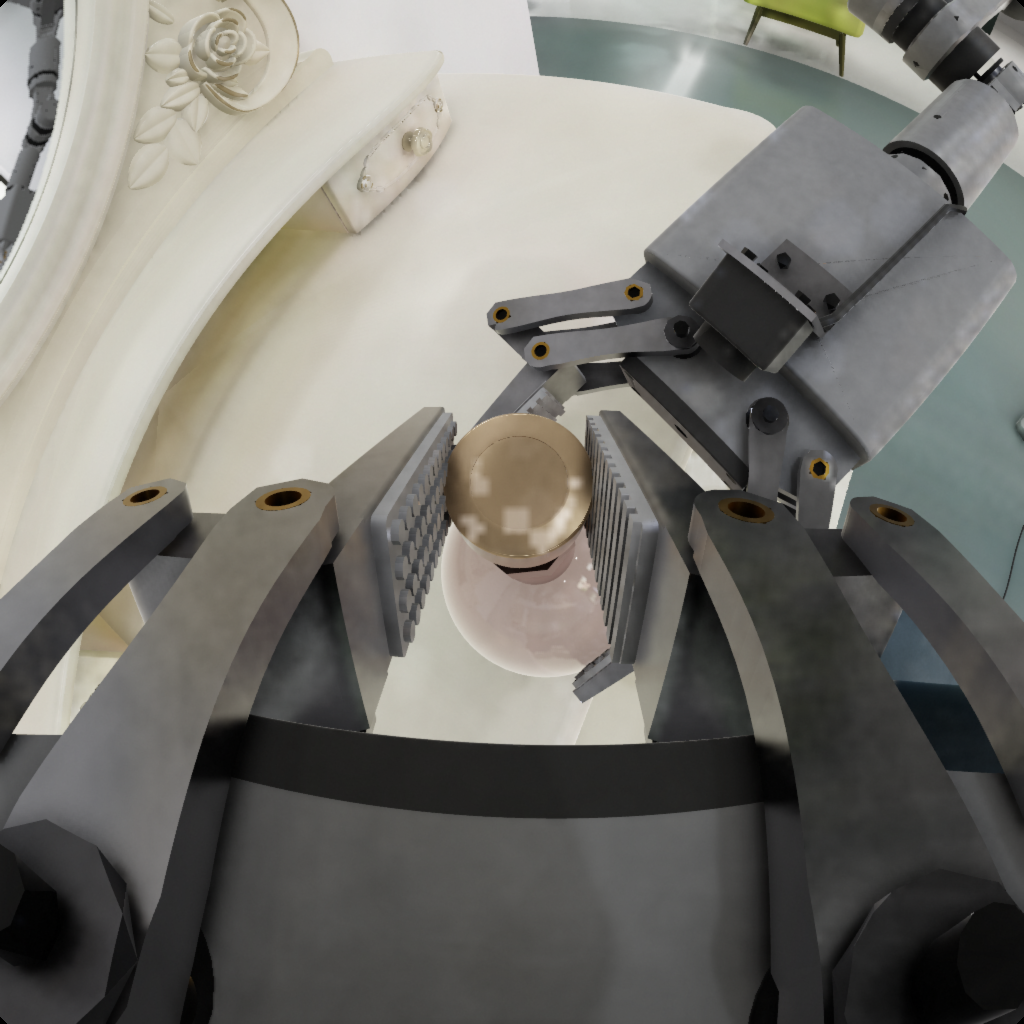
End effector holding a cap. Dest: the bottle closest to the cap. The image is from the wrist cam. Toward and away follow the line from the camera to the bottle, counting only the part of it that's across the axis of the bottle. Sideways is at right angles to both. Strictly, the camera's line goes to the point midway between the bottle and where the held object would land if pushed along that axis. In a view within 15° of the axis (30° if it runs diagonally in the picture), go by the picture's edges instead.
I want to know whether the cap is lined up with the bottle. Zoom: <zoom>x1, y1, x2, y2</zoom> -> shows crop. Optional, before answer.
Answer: <zoom>370, 380, 630, 640</zoom>
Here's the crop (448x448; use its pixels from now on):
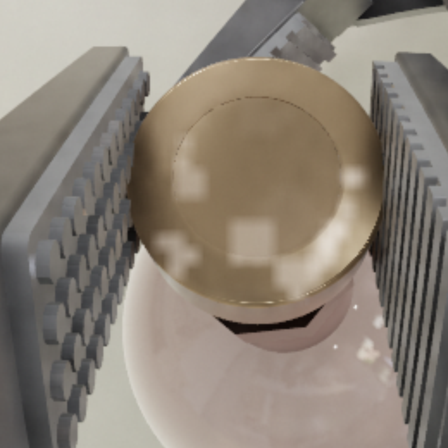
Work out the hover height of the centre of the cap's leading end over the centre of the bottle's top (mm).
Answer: 5
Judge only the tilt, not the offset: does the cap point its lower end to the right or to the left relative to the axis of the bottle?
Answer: left
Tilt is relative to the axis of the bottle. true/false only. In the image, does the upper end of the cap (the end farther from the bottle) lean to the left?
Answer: false
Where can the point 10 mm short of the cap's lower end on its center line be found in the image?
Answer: [257, 186]
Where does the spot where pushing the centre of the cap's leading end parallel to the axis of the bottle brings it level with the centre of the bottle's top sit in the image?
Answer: [263, 219]
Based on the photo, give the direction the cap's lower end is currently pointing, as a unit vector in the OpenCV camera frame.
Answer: [0.03, 0.24, 0.97]
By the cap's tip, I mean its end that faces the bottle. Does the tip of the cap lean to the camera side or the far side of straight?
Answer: It leans to the far side, by 4°.
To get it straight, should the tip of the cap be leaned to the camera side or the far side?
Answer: Lean it 4° to the camera side.
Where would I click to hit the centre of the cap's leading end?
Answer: [258, 209]
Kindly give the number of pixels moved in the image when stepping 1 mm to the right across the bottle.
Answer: 7.7
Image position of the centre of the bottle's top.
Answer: [263, 246]
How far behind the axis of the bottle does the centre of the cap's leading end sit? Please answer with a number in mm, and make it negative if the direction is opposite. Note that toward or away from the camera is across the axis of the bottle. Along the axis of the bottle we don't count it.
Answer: 3
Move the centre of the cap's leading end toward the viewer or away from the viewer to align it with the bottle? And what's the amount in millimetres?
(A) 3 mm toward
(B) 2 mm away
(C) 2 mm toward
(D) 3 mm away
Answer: A
